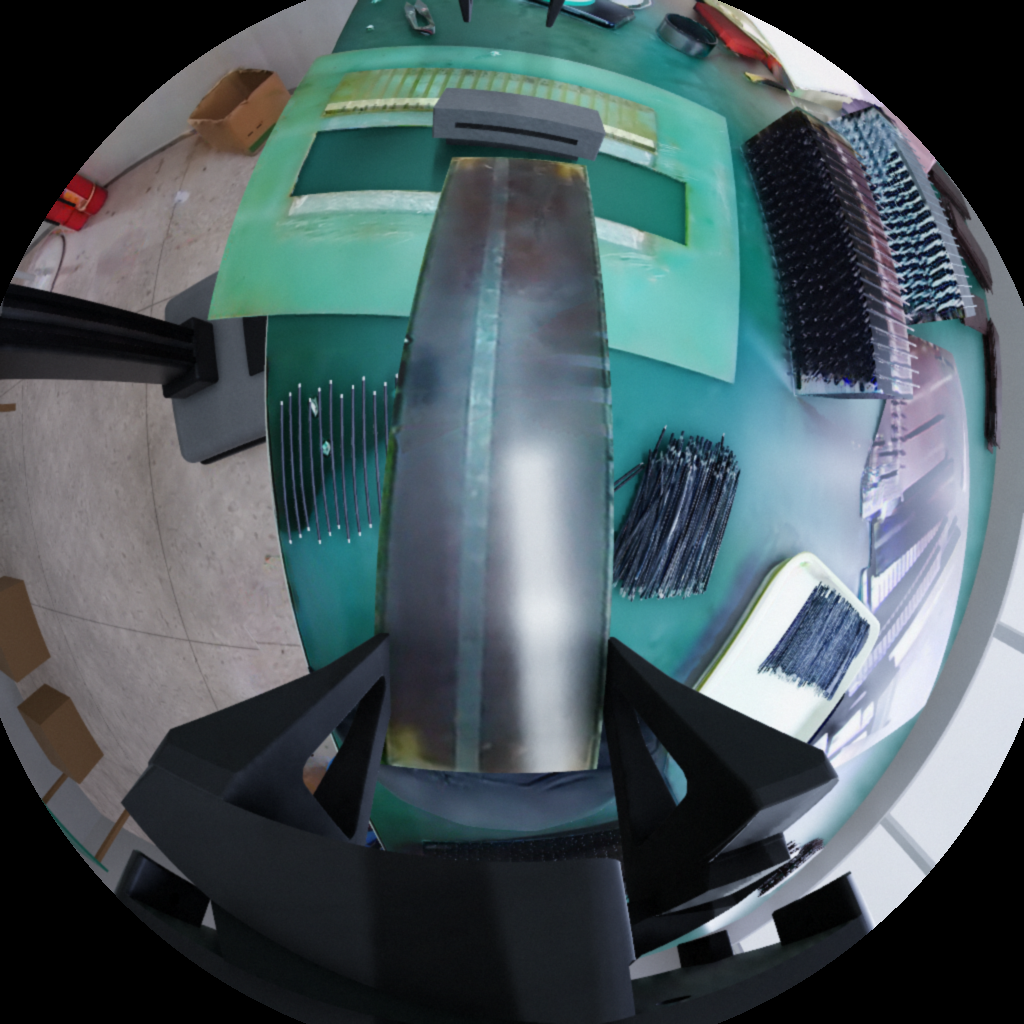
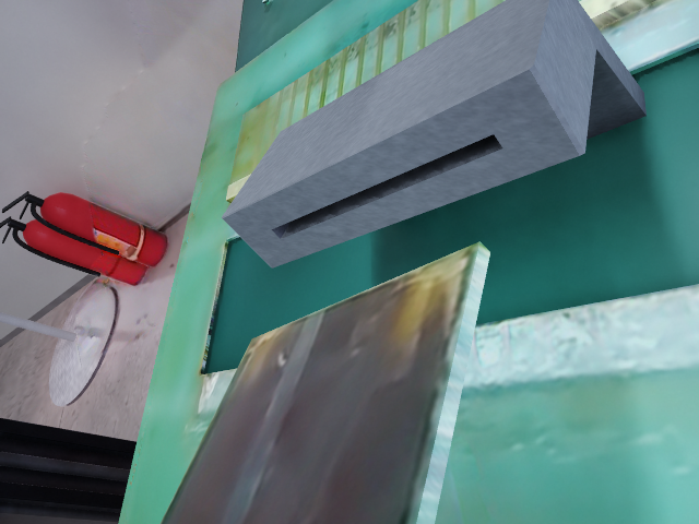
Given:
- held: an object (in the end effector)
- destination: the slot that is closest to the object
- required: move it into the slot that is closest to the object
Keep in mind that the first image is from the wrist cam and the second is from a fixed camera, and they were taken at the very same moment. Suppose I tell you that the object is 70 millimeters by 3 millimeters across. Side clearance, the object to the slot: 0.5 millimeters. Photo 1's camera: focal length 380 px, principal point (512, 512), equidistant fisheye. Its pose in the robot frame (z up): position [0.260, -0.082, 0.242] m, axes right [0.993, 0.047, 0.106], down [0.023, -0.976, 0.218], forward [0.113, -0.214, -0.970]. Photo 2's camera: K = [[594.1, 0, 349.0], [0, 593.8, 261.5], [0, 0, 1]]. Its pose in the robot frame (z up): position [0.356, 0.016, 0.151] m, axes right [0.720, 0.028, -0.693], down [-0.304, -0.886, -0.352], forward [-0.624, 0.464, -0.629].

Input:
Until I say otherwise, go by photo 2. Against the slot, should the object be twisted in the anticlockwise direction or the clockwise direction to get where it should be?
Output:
clockwise
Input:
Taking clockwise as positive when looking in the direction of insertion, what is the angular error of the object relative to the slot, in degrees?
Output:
-6°
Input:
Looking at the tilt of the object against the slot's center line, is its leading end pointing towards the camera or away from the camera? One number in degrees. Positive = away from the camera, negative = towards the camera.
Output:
0
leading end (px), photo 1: (519, 160)
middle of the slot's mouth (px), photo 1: (516, 131)
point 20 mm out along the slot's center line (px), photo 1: (515, 143)
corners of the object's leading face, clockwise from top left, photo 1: (452, 156), (586, 165), (585, 169), (452, 161)
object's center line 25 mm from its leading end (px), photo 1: (517, 182)
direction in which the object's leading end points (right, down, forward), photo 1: [0.04, -0.99, 0.14]
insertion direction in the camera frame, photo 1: [0.05, -0.98, 0.17]
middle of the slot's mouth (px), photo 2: (370, 195)
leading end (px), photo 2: (349, 302)
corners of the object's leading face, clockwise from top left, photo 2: (252, 337), (480, 241), (490, 252), (261, 344)
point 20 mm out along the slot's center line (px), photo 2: (344, 251)
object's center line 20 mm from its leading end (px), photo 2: (318, 382)
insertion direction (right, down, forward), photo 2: [0.32, -0.70, 0.64]
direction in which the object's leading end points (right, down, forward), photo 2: [0.30, -0.72, 0.63]
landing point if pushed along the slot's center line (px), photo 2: (391, 203)
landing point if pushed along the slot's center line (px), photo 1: (521, 138)
